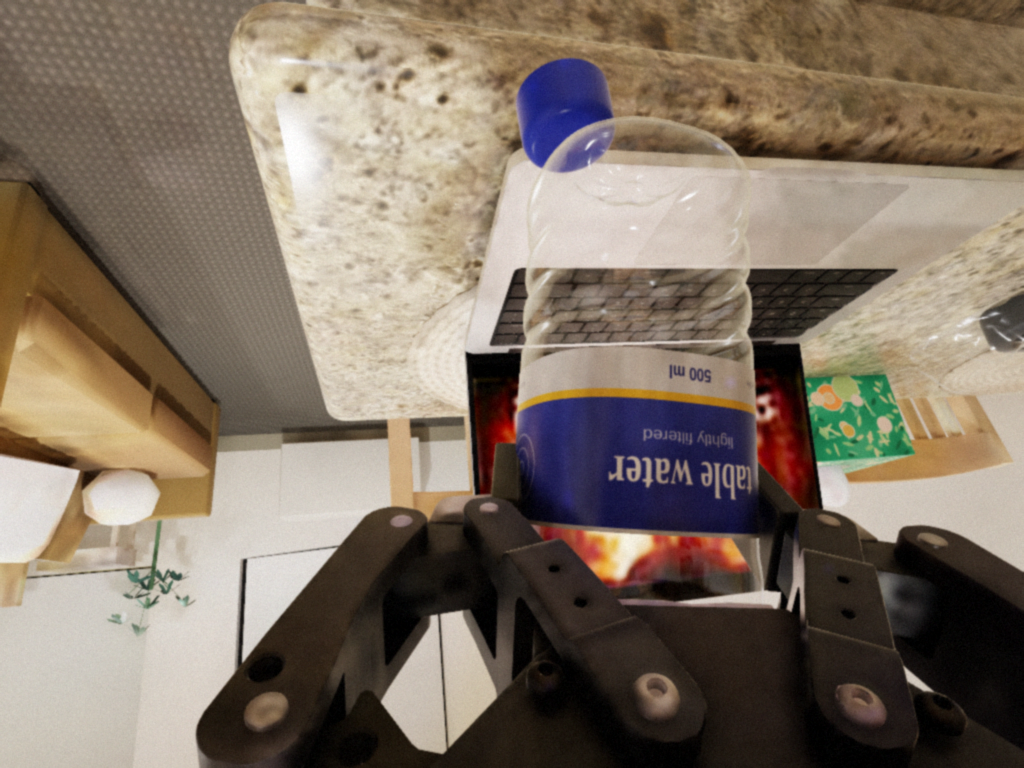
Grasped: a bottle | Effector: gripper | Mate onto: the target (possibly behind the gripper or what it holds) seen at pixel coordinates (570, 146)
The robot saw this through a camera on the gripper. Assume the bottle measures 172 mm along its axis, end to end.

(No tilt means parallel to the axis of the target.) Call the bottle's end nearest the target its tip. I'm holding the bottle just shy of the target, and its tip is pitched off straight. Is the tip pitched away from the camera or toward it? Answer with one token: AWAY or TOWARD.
TOWARD

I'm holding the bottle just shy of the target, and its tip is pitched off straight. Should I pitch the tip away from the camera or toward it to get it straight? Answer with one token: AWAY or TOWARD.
AWAY

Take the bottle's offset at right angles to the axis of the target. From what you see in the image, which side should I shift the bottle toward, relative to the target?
The left

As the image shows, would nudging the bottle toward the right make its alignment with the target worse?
Yes

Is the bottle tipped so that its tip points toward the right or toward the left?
Its tip points toward the right.

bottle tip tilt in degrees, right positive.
11

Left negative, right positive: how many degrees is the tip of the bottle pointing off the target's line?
11°
